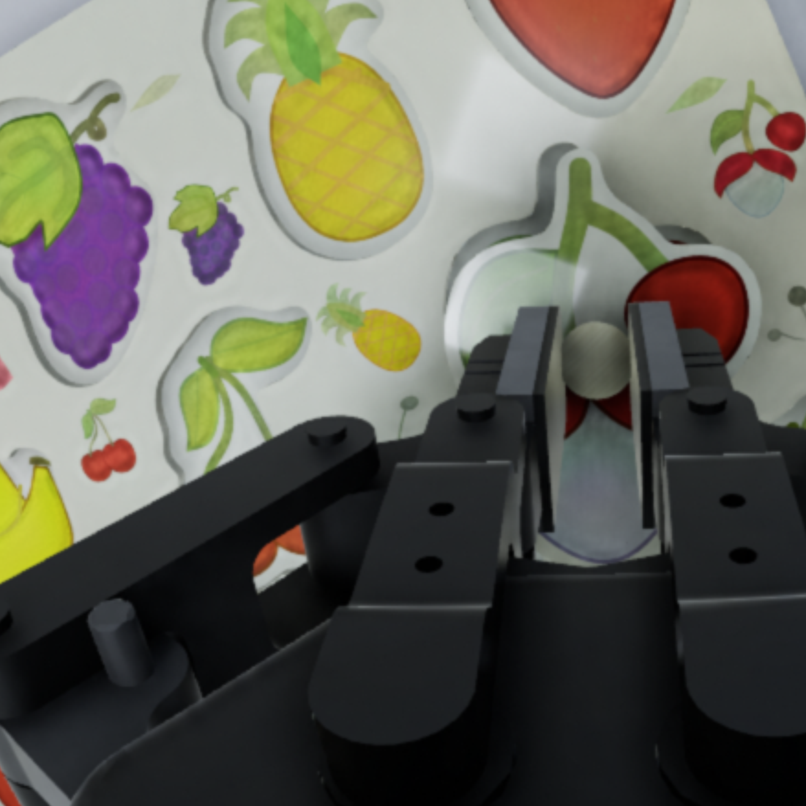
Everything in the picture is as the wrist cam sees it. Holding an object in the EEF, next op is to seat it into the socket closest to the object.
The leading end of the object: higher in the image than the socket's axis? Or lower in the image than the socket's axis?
Lower
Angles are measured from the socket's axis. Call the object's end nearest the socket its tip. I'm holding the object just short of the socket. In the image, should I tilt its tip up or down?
Up
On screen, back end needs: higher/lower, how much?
Lower, 5°
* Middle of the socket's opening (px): (573, 339)
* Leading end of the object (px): (589, 370)
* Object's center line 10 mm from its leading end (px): (588, 377)
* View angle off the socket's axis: 11°
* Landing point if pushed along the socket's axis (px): (592, 343)
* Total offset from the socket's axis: 4.0 mm
